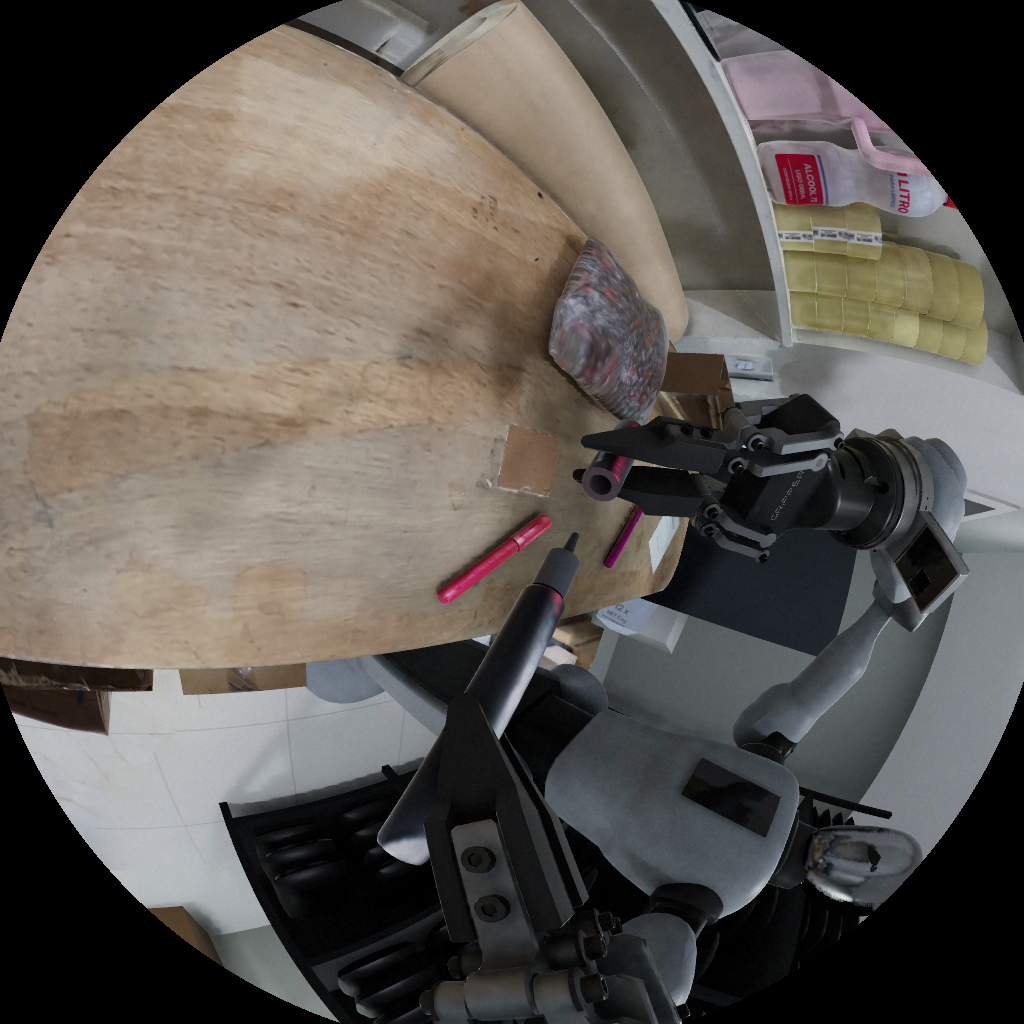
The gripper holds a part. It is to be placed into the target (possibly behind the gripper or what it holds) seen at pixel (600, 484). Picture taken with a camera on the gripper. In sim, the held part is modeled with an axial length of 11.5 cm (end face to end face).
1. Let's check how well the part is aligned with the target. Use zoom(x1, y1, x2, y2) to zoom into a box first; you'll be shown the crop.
zoom(480, 470, 650, 640)
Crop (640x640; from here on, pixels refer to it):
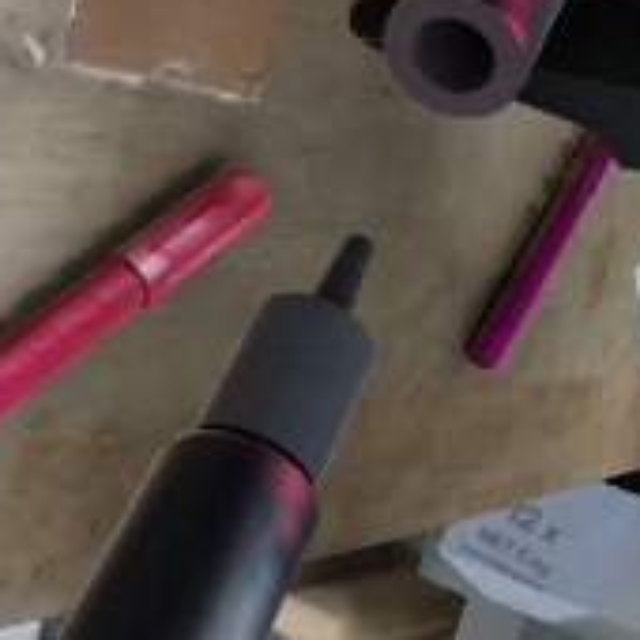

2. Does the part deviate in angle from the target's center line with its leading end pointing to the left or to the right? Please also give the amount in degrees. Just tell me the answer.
Left, 4°

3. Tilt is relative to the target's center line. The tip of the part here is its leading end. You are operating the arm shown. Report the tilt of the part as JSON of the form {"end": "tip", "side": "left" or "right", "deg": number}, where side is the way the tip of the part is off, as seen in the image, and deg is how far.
{"end": "tip", "side": "left", "deg": 4}

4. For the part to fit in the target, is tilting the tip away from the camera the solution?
Yes

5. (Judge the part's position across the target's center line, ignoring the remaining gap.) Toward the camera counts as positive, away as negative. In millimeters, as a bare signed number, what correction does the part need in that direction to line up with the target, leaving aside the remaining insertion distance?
9.0

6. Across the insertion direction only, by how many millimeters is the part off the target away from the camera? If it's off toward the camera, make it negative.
+9.0 mm

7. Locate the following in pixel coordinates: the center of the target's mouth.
(453, 55)

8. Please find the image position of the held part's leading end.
(359, 242)

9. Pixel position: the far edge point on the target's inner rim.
(436, 86)

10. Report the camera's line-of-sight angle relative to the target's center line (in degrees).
38°

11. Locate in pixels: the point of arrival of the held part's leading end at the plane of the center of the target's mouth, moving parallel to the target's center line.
(430, 120)

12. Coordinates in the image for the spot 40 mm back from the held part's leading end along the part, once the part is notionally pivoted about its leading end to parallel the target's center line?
(165, 563)
